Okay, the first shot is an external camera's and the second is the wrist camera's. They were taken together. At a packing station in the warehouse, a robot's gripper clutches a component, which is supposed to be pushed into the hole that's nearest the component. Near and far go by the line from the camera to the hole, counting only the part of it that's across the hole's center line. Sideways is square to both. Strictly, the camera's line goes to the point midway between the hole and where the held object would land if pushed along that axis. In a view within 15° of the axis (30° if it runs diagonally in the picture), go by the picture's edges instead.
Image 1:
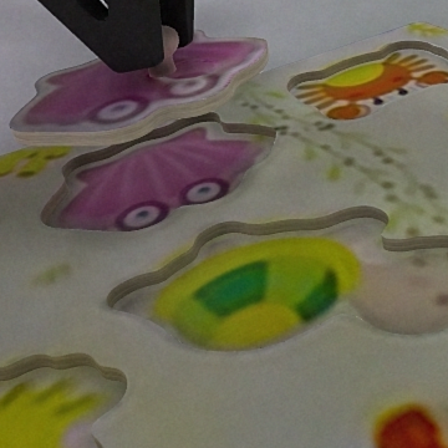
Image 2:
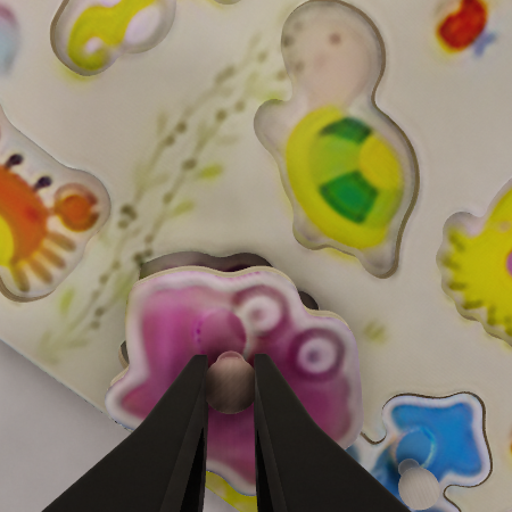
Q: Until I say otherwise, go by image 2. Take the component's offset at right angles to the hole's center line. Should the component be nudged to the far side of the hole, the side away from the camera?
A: Yes
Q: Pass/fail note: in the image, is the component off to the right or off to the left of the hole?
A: Off to the right
